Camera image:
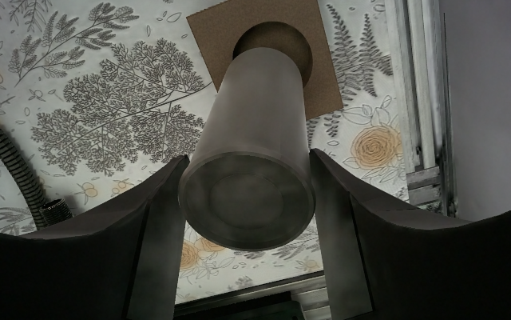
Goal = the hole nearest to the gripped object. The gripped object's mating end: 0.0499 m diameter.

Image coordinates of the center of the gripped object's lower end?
[263, 85]
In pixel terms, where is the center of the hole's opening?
[271, 65]
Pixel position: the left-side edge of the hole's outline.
[231, 65]
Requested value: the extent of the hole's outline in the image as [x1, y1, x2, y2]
[231, 21, 312, 104]
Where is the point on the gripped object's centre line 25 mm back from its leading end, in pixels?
[260, 102]
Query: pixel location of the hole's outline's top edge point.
[272, 21]
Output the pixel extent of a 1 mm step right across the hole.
1.5
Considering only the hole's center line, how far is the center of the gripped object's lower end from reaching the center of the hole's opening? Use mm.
Can't tell exactly when looking along the axis: about 0 to 19 mm. A side view would settle it.
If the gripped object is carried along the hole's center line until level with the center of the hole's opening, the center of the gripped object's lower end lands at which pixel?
[262, 82]
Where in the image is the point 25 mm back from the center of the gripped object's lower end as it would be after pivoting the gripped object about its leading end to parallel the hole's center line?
[264, 97]
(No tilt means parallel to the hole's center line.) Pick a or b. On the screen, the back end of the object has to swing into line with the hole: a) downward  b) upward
b
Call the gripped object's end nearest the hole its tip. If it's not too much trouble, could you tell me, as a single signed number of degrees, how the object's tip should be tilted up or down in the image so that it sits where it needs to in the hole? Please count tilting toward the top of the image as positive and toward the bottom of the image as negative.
-8°
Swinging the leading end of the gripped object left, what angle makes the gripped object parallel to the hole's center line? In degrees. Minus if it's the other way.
5
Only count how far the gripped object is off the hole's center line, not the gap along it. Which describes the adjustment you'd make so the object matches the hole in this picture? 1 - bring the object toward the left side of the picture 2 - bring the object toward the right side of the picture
2
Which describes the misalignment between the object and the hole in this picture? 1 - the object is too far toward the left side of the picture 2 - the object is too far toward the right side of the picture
1
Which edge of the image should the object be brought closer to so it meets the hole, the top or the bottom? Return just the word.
top
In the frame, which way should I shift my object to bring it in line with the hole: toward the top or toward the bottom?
top
